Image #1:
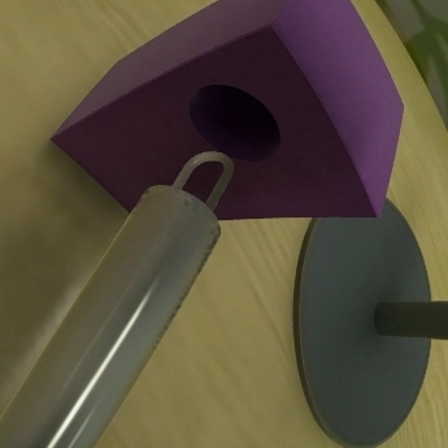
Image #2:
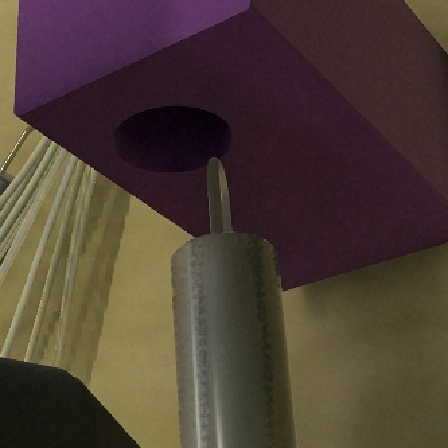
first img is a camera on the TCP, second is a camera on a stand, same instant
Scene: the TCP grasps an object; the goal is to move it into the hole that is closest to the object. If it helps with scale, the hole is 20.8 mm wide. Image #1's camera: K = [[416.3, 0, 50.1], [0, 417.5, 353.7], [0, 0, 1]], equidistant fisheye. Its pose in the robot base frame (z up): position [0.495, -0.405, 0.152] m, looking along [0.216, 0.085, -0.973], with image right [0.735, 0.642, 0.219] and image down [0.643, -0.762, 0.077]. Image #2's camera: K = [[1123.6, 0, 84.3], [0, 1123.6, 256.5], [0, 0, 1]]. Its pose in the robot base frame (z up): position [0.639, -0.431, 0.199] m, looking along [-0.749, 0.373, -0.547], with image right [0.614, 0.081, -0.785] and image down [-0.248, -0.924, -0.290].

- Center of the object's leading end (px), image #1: (217, 153)
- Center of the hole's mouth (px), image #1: (233, 124)
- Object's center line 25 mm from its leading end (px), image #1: (168, 237)
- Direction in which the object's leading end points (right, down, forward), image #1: [0.53, -0.84, 0.05]
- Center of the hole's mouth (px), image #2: (172, 140)
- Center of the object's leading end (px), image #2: (216, 162)
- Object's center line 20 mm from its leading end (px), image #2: (224, 264)
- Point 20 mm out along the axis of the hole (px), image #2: (175, 243)
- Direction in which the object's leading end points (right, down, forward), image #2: [-0.01, -0.88, 0.47]
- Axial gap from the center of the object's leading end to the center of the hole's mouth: 2.6 mm
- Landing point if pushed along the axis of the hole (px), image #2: (215, 149)
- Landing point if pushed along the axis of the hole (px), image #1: (222, 145)
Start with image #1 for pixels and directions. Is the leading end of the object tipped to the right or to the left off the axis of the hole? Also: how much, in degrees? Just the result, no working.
1° left
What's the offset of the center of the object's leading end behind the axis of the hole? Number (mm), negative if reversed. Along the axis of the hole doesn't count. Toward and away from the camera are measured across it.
8.2
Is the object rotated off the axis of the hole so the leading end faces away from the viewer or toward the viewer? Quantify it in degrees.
1° toward
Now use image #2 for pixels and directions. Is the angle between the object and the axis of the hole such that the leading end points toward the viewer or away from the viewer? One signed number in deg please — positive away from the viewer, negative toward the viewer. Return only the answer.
1
